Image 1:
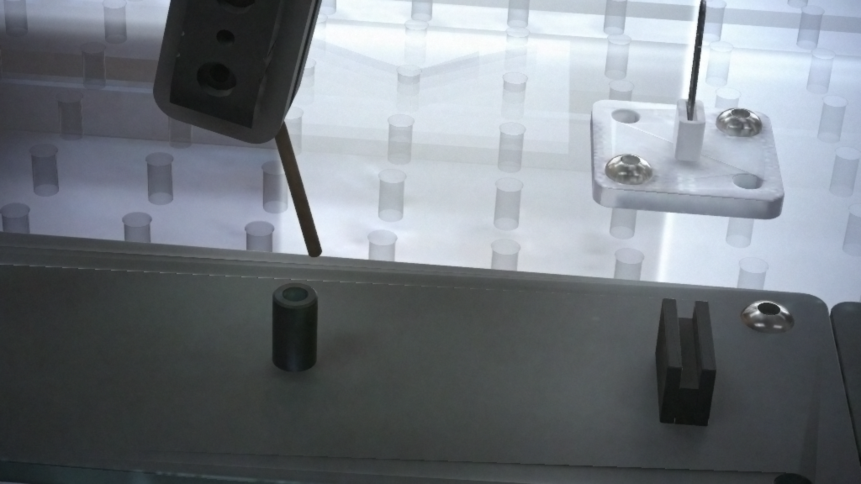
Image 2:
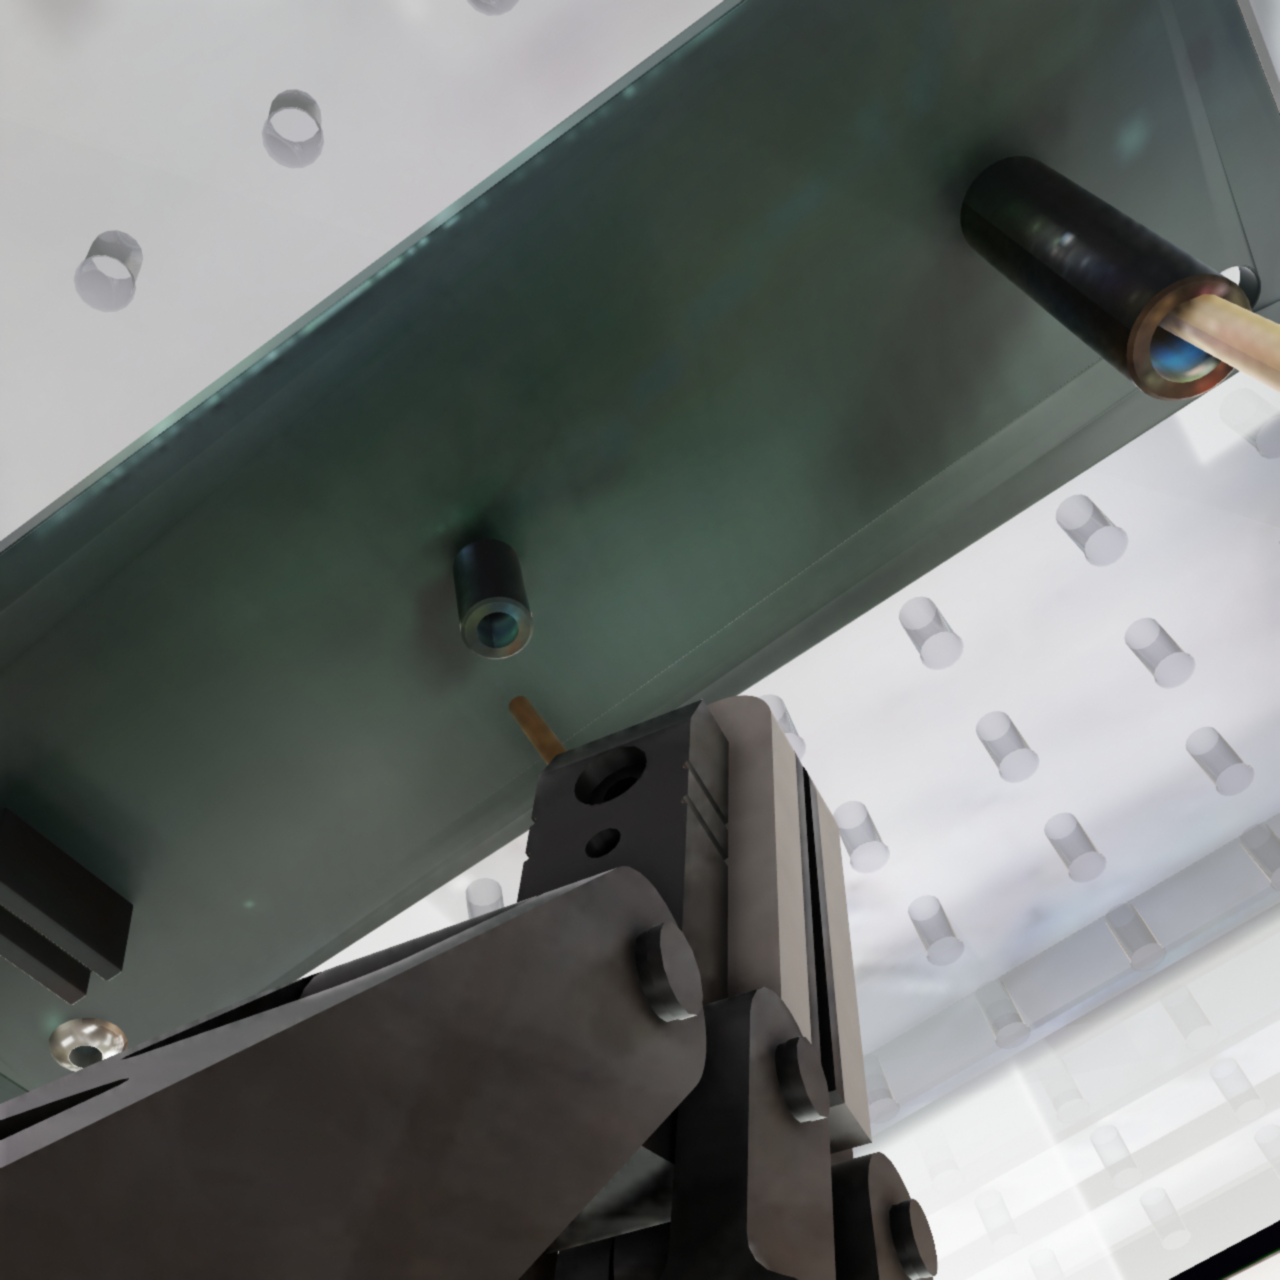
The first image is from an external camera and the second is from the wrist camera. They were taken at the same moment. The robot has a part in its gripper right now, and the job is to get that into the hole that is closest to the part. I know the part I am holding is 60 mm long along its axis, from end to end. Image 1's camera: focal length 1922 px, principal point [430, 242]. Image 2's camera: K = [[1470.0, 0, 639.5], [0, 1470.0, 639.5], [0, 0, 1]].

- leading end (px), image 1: [315, 254]
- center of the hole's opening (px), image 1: [295, 294]
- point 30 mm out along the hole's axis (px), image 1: [297, 144]
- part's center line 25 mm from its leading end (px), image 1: [280, 133]
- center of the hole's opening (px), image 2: [497, 630]
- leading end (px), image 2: [518, 705]
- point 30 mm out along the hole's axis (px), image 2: [526, 798]
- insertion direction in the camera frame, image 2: [-0.17, -0.52, 0.84]
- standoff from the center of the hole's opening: 4 mm
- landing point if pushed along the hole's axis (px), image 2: [515, 684]
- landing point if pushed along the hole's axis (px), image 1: [315, 273]
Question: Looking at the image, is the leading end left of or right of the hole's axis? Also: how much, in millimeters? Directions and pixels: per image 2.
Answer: right, 1 mm
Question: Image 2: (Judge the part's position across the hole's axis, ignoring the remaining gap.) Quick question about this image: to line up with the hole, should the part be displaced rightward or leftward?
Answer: It should be displaced leftward.
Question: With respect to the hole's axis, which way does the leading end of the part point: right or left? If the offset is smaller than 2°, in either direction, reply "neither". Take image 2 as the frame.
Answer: left
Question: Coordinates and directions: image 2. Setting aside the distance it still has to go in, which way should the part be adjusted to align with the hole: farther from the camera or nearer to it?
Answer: Nearer
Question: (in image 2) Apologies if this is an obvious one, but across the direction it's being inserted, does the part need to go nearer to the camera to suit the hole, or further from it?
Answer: nearer
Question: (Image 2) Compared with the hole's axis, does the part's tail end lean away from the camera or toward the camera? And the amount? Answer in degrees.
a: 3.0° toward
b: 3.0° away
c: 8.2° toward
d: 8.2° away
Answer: c
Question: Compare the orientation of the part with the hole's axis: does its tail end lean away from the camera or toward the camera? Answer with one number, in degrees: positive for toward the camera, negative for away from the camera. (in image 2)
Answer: 8.2
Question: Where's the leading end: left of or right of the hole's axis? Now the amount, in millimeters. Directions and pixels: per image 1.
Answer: right, 3 mm
